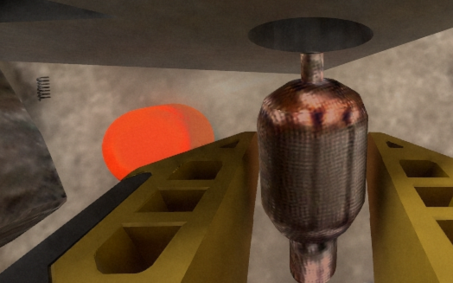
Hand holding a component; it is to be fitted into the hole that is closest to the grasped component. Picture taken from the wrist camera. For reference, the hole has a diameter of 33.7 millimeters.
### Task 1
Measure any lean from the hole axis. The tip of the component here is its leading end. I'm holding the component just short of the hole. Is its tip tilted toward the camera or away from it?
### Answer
Toward the camera.

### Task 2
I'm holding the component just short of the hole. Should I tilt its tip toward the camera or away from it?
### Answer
Away from the camera.

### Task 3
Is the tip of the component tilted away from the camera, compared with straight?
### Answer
No

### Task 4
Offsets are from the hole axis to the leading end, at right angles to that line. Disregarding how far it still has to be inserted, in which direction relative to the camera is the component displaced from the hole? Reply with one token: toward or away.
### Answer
away

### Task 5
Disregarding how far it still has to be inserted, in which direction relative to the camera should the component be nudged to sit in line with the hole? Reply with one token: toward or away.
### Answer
toward

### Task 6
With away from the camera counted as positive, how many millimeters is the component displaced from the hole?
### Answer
6.7 mm
